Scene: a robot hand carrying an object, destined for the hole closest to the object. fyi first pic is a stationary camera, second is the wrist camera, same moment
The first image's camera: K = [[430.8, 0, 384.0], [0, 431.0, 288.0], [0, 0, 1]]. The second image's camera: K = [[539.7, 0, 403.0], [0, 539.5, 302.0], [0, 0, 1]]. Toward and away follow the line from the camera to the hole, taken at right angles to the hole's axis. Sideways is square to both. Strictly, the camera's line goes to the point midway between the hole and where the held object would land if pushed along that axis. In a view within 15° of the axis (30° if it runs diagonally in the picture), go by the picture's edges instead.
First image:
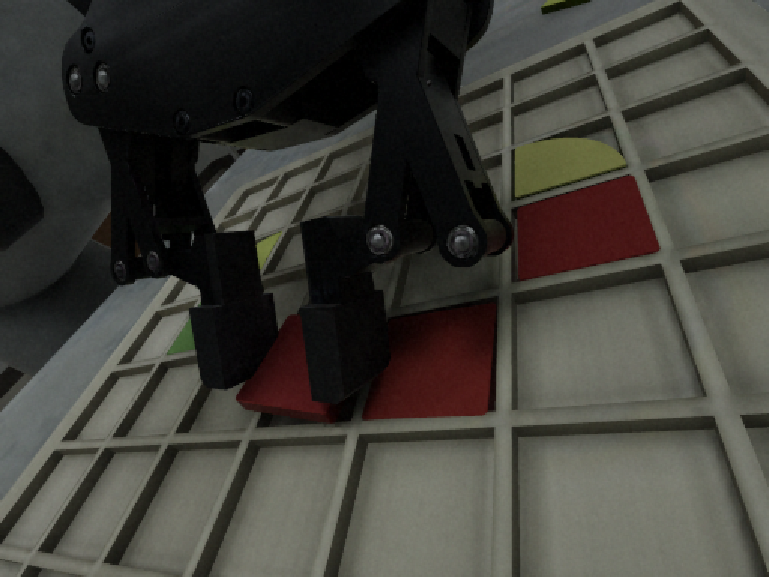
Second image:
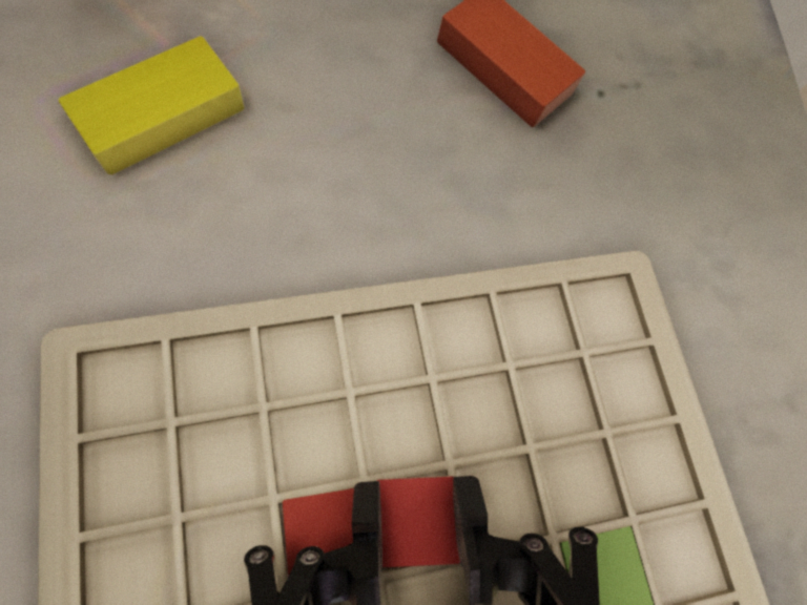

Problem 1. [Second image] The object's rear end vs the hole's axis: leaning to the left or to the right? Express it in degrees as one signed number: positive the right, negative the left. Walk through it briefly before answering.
Leading end at (417, 519)
10 mm back along its center line: (418, 524)
If it were straight, that would be at (422, 522)
The difference has a component of 3.5 px to the left
At about 3.28 px/mm, that's 3.5 / 3.28 = 1.1 mm
Its rear end leans asin(1.1 / 10) = 6° that way, so its leading end points to the right
Final answer: -6
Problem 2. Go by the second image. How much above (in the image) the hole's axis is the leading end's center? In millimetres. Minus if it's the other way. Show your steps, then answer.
Leading end at (417, 519), hole at (416, 519)
Gap along the axis ≈ 2.4 mm
Pushed straight in, it lands at (416, 519)
Its miss has a component of 0.2 px toward the top of the picture
Scale that way ≈ 3.32 px/mm
Offset = 0.2 / 3.32 = 0.1 mm
Final answer: +0.1
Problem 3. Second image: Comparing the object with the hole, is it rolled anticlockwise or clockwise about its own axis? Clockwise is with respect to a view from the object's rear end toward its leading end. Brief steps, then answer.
Across its leading end, its midline runs from (377, 521) to (457, 517)
Matched to the hole, that would run from (377, 527) to (456, 511)
So it's rolled about 8° clockwise
Final answer: clockwise
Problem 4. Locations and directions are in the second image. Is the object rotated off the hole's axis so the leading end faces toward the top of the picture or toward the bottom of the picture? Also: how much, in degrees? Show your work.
Leading end at (417, 519)
10 mm back along its center line: (418, 524)
If it were straight, that would be at (422, 522)
The difference has a component of 2.0 px toward the bottom of the picture
At about 3.57 px/mm, that's 2.0 / 3.57 = 0.6 mm
Its rear end leans asin(0.6 / 10) = 3° that way, so its leading end points toward the top of the picture
Final answer: up, 3°
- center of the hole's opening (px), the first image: (318, 372)
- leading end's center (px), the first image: (312, 366)
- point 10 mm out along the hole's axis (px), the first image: (293, 346)
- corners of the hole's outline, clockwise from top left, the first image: (294, 335), (379, 318), (351, 421), (254, 428)
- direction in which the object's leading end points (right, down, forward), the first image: [0.36, 0.71, 0.60]
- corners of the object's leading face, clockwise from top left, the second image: (376, 479), (455, 475), (460, 561), (378, 565)
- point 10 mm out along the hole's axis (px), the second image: (421, 521)
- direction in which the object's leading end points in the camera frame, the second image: [-0.01, 0.26, 0.97]
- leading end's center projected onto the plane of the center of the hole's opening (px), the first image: (318, 372)
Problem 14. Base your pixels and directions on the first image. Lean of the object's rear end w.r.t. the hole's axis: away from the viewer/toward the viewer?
toward
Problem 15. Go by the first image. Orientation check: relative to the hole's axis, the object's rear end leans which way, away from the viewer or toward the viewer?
toward
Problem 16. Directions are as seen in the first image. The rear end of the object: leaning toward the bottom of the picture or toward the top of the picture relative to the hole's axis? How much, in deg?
up, 6°
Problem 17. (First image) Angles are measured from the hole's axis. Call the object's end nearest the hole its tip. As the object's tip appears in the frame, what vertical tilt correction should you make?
Tip tilted up
